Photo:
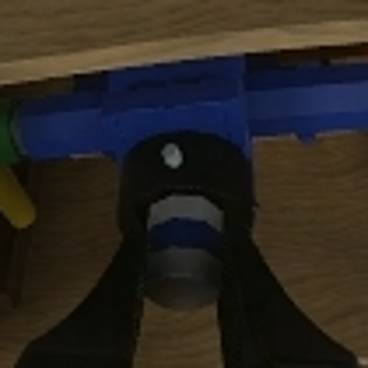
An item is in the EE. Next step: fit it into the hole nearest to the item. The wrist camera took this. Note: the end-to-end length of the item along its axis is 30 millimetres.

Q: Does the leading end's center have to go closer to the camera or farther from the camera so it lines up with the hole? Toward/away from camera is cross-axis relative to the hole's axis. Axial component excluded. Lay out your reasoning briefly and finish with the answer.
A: Leading end at (184, 211), hole at (185, 227)
Gap along the axis ≈ 0.7 mm
Pushed straight in, it lands at (184, 209)
Its miss has a component of 18.2 px closer to the camera
Scale that way ≈ 1.73 px/mm
Offset = 18.2 / 1.73 = 10.5 mm
So: farther
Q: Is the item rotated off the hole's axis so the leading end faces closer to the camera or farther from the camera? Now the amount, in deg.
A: 0°
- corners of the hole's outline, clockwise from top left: (132, 205), (222, 197), (233, 248), (152, 253)
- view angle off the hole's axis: 57°
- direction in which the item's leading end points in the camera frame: [0.06, -0.81, 0.59]
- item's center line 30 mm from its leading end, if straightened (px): (182, 297)
